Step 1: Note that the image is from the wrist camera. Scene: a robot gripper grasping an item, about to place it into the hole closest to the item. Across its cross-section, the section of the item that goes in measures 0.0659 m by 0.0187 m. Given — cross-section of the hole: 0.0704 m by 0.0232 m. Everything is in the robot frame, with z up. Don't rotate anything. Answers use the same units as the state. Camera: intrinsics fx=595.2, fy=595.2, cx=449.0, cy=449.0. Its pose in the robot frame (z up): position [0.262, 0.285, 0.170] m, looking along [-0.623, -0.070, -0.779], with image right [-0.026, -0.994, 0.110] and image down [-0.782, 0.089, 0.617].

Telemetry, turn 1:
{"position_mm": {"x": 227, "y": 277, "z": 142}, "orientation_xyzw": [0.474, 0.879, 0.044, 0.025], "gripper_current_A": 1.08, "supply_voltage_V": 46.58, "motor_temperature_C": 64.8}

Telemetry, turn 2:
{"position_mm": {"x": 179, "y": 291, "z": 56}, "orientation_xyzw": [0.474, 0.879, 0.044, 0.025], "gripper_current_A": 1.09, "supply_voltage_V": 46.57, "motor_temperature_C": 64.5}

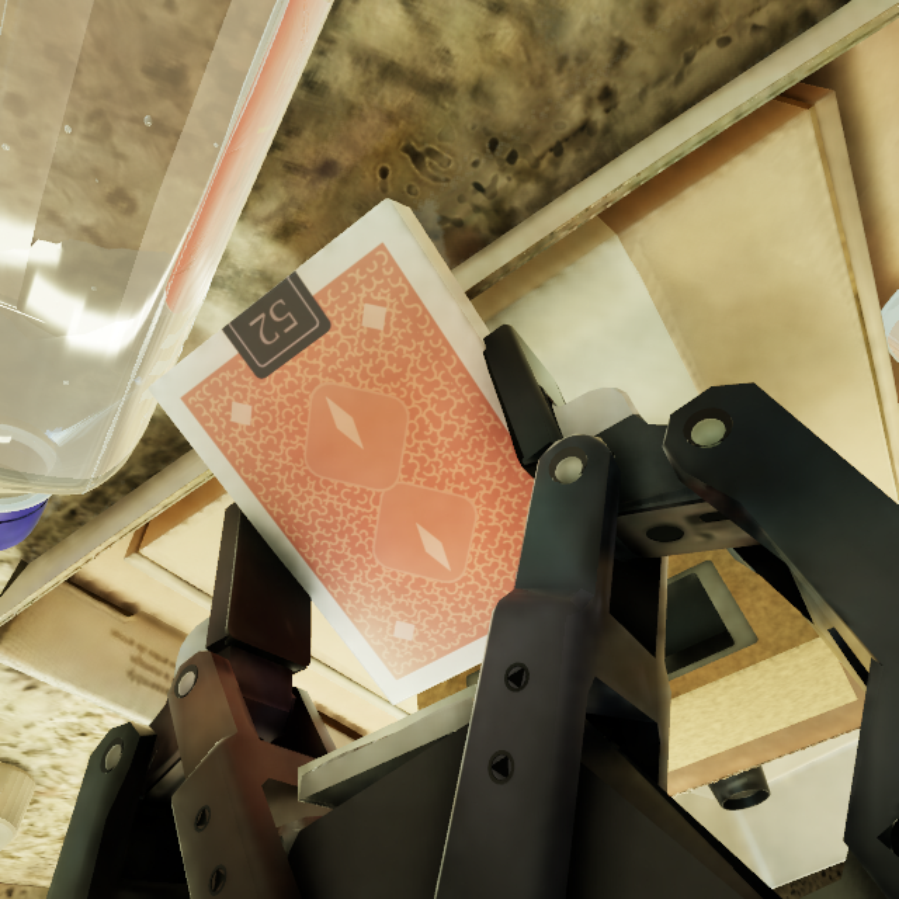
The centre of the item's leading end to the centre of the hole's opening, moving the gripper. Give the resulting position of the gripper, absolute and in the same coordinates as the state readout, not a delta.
{"x": 153, "y": 266, "z": 52}

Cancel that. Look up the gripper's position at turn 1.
{"x": 227, "y": 277, "z": 142}

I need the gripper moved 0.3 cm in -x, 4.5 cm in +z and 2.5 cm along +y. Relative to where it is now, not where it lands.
{"x": -3, "y": 25, "z": 45}

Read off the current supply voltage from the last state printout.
46.57 V
